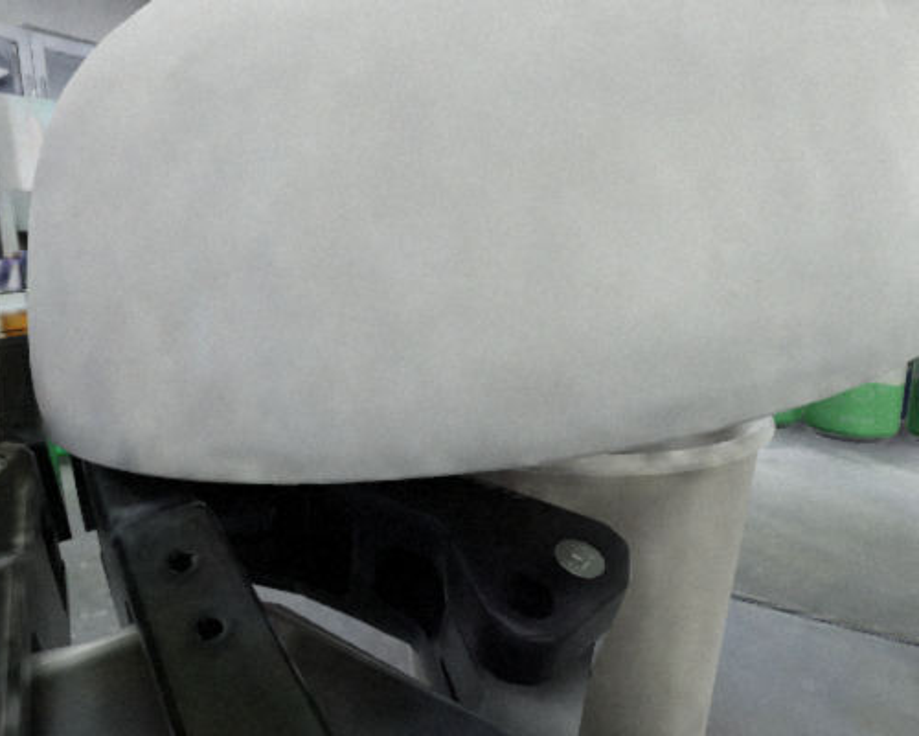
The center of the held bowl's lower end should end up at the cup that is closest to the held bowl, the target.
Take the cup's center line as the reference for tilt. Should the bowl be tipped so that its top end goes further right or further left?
right
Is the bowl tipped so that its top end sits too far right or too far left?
left
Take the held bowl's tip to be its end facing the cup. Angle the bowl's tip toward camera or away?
toward
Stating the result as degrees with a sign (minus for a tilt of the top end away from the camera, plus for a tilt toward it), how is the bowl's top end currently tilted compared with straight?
+5°
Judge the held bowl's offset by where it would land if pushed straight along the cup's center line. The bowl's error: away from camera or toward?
Toward the camera.
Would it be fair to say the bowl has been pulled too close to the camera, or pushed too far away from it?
pulled
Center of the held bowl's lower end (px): [436, 314]
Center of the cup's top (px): [554, 397]
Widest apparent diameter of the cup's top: 399 px
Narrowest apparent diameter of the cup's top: 95 px
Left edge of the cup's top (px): [376, 394]
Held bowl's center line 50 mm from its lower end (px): [404, 82]
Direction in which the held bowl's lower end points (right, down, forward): [0.18, 0.95, 0.25]
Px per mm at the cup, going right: 4.2
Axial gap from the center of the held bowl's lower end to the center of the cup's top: 24 mm
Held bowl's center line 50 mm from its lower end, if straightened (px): [433, 81]
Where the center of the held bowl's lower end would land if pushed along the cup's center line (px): [438, 413]
